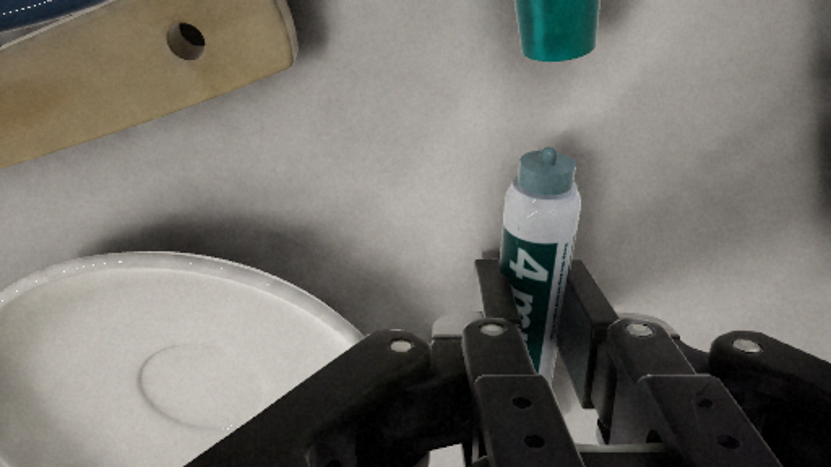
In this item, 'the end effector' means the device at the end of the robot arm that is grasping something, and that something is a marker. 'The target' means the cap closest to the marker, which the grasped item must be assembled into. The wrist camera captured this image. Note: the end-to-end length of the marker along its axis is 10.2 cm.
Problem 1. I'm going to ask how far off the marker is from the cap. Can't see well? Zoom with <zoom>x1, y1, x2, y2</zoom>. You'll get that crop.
<zoom>420, 0, 740, 320</zoom>
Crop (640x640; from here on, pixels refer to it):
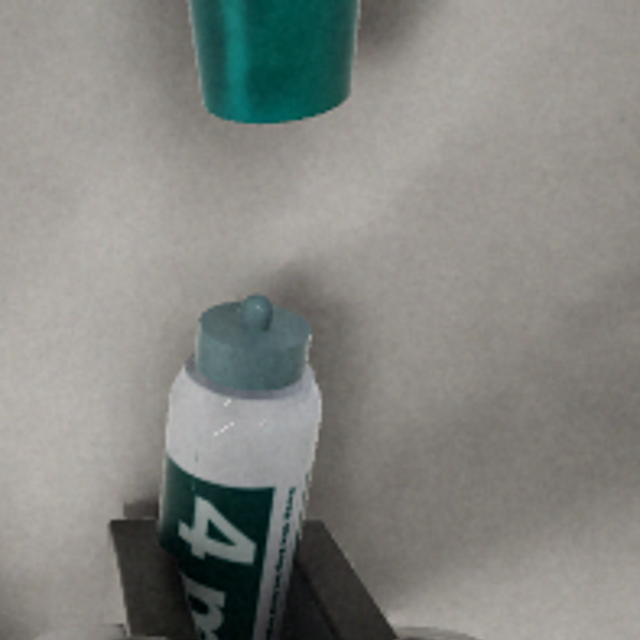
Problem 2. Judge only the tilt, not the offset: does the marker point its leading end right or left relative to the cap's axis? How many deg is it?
right, 8°
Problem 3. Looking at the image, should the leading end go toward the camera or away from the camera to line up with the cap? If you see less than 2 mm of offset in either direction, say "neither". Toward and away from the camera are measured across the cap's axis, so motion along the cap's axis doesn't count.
neither
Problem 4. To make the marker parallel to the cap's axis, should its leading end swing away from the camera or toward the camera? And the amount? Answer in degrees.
toward, 5°
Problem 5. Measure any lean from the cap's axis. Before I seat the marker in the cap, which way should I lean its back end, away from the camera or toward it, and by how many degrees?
Away from the camera, by 5 degrees.
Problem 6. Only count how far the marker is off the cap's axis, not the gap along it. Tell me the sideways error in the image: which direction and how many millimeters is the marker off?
Left, 2.4 mm
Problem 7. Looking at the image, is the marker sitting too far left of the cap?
Yes
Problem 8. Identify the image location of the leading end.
(258,294)
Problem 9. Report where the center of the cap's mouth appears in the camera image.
(276,96)
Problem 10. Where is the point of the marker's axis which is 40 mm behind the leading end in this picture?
(221,582)
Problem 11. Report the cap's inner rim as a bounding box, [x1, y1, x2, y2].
[210, 72, 344, 122]
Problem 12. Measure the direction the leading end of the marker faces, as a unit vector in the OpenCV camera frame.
[0.01, -0.85, -0.53]
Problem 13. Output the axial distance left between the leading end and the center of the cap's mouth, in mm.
22.6 mm
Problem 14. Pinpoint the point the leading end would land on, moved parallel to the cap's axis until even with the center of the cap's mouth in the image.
(251,97)
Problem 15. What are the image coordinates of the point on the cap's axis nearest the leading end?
(280,294)
